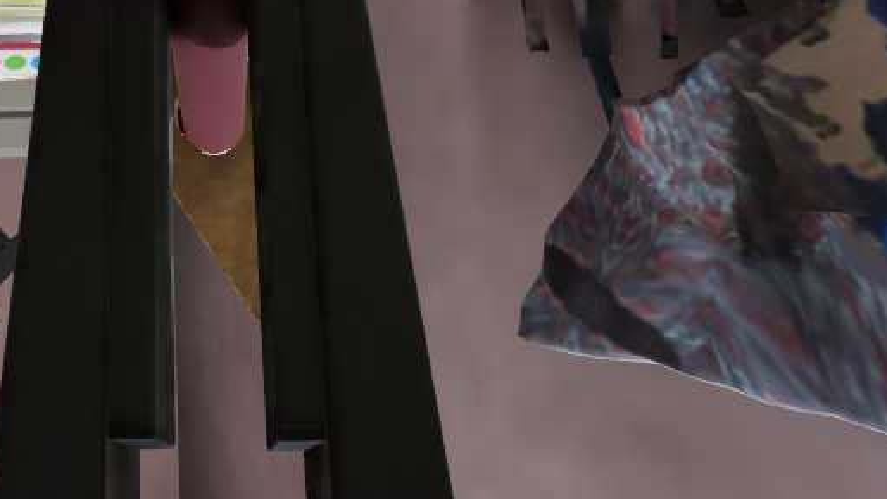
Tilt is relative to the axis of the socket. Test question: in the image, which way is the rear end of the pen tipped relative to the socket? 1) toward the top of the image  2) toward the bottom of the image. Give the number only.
1

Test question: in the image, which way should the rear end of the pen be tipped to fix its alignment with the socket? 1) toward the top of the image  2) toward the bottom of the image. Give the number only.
2

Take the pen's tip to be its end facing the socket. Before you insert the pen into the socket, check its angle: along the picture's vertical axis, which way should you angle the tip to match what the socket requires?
Up

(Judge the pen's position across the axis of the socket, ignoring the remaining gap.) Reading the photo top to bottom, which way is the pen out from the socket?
Toward the bottom

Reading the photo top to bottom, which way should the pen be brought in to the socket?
Toward the top

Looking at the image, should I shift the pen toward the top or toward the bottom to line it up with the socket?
Shift it toward the top of the image.

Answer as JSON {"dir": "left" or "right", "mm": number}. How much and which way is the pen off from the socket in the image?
{"dir": "right", "mm": 1.0}
